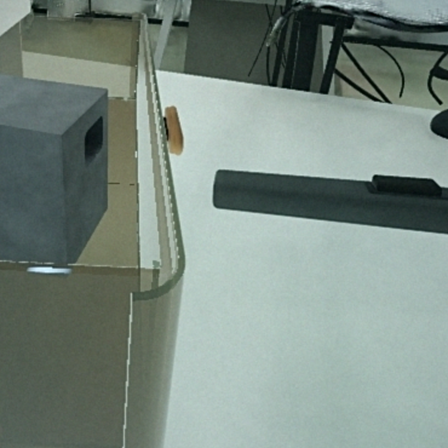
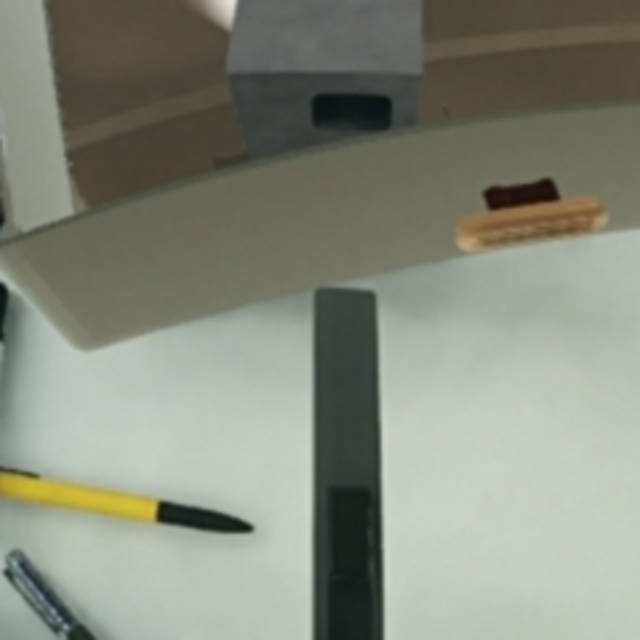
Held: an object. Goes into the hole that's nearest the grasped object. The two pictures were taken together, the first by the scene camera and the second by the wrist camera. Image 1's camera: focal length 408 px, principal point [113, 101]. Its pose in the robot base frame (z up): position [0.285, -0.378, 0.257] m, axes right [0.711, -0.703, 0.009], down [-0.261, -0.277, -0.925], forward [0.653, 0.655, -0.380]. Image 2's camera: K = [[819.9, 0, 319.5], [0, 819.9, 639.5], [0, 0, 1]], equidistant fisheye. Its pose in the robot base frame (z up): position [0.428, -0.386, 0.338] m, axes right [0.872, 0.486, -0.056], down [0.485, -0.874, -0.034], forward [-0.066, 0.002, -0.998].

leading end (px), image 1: [213, 188]
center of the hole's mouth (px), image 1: [94, 141]
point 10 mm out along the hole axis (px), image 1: [121, 145]
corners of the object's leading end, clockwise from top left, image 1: [214, 167], [213, 191], [211, 210], [212, 183]
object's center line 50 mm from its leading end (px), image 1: [388, 204]
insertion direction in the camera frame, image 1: [-0.94, -0.13, 0.30]
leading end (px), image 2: [343, 295]
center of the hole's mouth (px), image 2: [351, 113]
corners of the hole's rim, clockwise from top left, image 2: [309, 93], [392, 95], [391, 132], [313, 130]
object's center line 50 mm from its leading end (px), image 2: [346, 525]
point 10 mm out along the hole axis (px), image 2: [349, 148]
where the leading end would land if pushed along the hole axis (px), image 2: [351, 137]
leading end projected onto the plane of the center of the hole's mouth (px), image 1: [94, 165]
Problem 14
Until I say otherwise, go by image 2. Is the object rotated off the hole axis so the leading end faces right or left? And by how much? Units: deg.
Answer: left, 3.0 degrees
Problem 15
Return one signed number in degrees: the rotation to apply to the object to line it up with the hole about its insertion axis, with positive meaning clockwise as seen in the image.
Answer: -6.6
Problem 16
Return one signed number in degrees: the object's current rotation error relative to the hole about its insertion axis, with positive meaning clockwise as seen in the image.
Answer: 6.6
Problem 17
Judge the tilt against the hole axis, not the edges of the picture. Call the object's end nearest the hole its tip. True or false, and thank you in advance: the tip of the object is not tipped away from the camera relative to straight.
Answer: False
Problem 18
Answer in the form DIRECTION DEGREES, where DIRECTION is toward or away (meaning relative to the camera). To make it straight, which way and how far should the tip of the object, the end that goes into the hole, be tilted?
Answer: toward 4.7
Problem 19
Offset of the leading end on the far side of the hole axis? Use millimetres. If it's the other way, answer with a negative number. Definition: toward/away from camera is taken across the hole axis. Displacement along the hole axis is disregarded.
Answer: 9.5
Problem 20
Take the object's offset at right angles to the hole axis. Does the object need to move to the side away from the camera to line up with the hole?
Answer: No
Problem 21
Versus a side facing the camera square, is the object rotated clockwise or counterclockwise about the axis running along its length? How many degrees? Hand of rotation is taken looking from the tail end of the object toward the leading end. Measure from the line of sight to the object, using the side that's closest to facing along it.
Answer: clockwise, 5.5 degrees
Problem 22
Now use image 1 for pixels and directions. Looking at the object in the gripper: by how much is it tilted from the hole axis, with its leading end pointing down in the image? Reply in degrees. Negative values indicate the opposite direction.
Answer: 5.5
